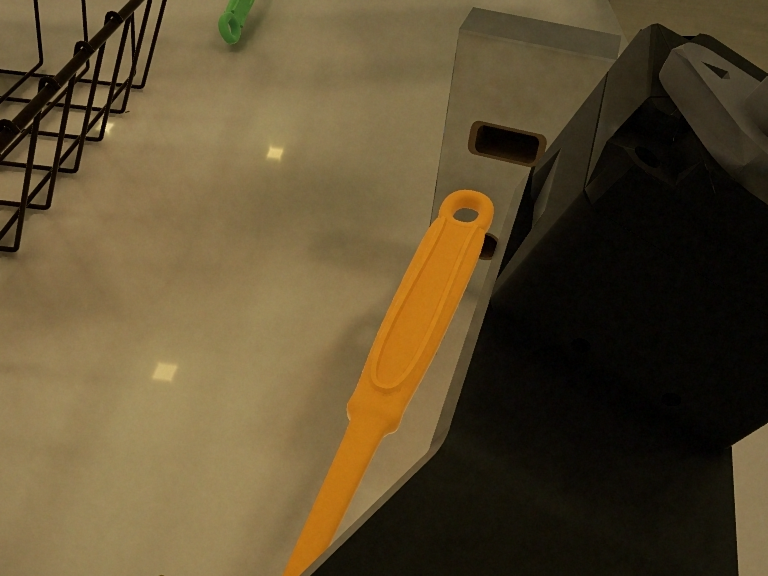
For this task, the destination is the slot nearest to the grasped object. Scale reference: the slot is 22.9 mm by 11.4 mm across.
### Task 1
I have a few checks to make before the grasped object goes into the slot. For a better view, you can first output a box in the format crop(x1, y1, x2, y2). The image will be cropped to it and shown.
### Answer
crop(360, 80, 590, 310)
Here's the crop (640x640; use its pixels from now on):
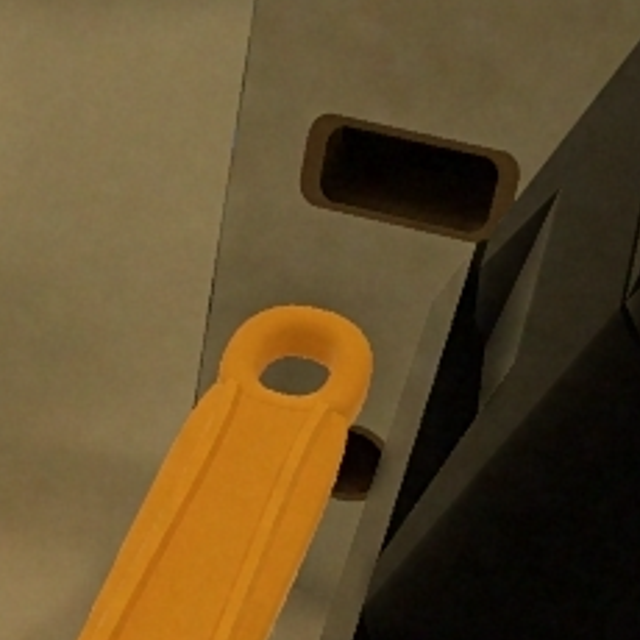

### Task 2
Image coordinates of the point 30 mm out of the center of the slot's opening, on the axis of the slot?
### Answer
(363, 293)

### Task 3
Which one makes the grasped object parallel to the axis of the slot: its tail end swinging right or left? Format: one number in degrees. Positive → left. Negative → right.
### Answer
-2

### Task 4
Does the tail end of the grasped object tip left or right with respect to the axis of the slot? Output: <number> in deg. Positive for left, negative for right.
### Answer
2

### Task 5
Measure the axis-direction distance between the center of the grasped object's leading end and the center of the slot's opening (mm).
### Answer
24.8

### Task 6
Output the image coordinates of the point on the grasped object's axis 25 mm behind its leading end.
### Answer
(266, 437)

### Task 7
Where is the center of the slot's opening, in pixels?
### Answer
(407, 179)

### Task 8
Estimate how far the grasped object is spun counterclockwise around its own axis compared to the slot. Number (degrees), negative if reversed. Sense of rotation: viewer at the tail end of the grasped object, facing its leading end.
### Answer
0

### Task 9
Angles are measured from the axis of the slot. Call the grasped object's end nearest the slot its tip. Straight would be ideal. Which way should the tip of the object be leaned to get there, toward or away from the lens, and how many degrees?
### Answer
Away from the lens, 2°

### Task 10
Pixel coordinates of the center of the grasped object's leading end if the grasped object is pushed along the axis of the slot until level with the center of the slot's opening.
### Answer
(357, 230)

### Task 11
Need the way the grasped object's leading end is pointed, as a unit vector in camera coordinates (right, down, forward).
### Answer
[0.33, -0.62, 0.71]

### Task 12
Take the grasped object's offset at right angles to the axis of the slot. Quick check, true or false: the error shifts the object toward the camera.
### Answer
False

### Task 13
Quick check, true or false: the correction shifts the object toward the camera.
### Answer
True

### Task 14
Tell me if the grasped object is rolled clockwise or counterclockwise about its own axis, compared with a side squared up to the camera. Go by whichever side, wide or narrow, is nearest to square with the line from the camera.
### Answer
counterclockwise

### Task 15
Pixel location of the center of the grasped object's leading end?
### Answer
(318, 324)

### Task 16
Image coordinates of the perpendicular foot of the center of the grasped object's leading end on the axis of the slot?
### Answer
(372, 272)
